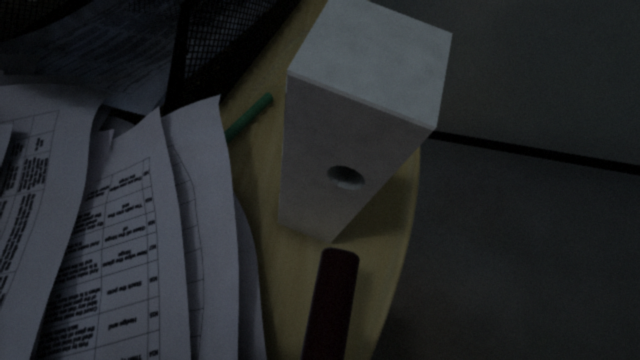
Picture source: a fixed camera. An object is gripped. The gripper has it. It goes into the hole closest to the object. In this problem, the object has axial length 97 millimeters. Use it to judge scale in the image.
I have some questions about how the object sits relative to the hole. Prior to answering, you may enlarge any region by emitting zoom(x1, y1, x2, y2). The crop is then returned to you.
zoom(230, 30, 560, 360)
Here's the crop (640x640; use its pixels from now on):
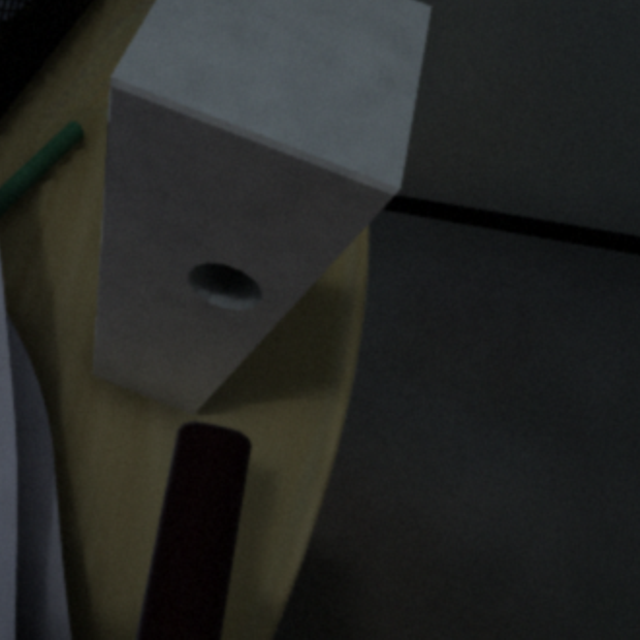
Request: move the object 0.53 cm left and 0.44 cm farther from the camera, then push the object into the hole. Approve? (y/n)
No. Tilt the object's rear end 7° left and 12° closer to the camera, pivoting on its leading end. Then make that move, and slide it straight in.
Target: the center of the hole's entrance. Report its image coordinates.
[224, 288]
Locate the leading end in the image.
[216, 426]
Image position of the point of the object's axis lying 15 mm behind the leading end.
[195, 541]
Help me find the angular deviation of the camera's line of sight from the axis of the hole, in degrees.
61
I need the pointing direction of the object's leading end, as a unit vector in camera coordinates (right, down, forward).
[0.20, -0.94, 0.28]
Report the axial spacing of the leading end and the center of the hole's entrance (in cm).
2.41
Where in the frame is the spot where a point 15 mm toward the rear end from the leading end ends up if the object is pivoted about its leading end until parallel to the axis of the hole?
[182, 538]
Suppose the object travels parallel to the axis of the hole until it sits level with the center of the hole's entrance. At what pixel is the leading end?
[259, 285]
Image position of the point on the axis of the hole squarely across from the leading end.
[179, 421]
